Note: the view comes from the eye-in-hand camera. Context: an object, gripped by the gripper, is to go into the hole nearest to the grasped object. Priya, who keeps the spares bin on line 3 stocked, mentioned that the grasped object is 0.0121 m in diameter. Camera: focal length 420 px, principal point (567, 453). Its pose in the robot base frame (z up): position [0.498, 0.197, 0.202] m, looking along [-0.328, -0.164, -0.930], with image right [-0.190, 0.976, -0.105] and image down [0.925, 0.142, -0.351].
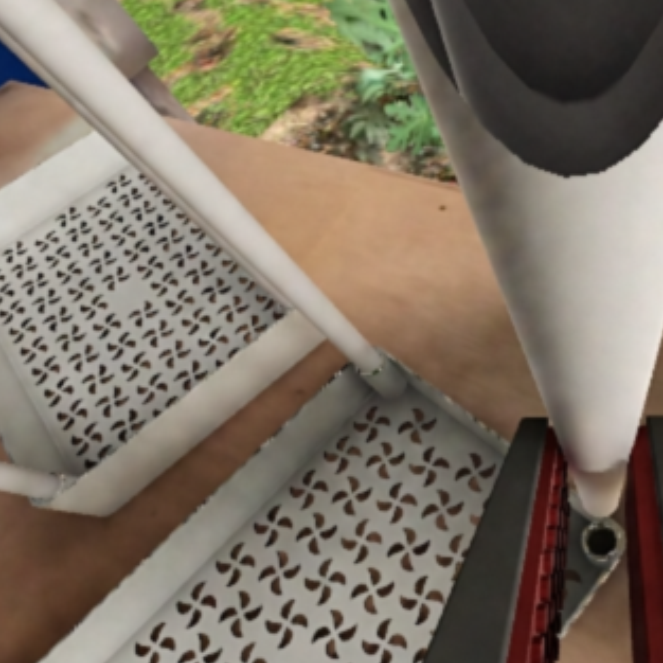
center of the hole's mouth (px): (601, 540)
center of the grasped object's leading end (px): (600, 499)
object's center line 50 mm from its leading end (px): (598, 469)
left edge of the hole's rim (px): (585, 540)
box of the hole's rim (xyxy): [585, 525, 616, 555]
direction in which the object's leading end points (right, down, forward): [0.08, 0.24, 0.97]
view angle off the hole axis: 9°
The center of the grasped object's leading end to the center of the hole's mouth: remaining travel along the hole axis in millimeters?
Hard to tell from nearly end-on: probably 19 to 38 mm. A side view would settle it.
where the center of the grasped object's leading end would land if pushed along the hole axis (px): (603, 520)
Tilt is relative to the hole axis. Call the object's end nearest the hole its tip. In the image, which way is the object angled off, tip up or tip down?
Tip up
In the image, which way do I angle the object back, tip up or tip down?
Tip down
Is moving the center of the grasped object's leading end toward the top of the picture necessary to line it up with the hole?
no
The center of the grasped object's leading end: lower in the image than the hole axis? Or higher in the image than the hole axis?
higher
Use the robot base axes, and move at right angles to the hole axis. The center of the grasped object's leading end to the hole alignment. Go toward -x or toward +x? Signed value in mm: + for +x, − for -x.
8.3
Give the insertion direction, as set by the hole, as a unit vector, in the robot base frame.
[0.00, 0.00, -1.00]
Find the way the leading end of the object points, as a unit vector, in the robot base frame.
[-0.11, -0.04, -0.99]
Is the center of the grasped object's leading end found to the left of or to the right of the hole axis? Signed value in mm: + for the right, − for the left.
1.0
